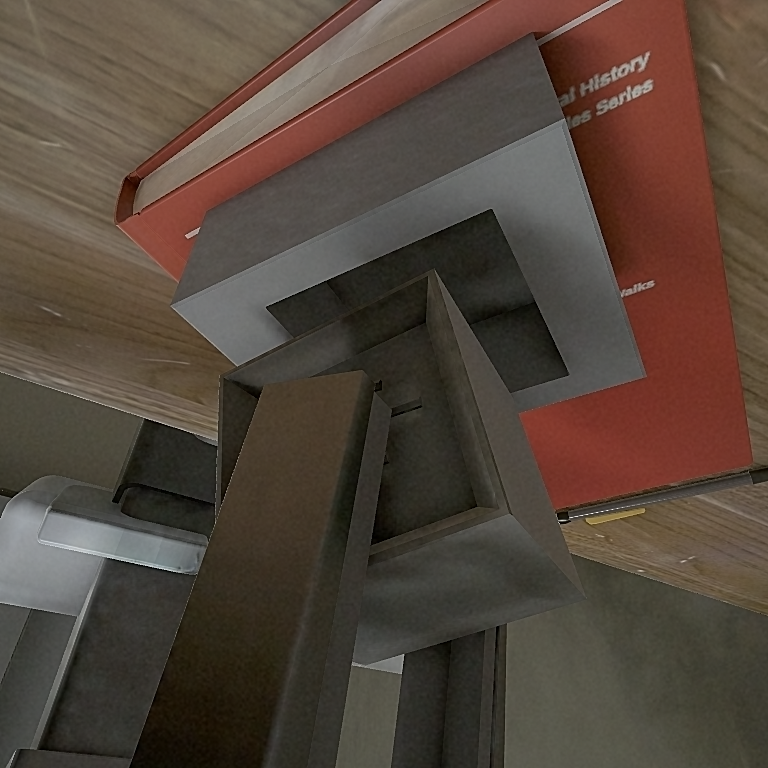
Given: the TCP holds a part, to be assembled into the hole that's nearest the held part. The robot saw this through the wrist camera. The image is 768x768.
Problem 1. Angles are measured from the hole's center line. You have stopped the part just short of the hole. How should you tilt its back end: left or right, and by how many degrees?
Left, 10°
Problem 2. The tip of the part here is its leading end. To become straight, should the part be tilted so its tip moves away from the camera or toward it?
It should be tilted so its tip moves away from the camera.
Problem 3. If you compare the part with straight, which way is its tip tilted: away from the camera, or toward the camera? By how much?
Toward the camera, 2 degrees
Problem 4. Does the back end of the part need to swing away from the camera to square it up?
No
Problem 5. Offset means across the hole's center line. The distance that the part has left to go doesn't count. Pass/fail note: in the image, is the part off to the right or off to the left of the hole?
Off to the left
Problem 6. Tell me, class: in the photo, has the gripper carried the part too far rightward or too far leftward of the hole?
It has carried it too far leftward.
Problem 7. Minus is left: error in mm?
-12 mm
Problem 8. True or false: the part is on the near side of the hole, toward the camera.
False
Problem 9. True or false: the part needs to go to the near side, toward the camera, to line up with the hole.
True
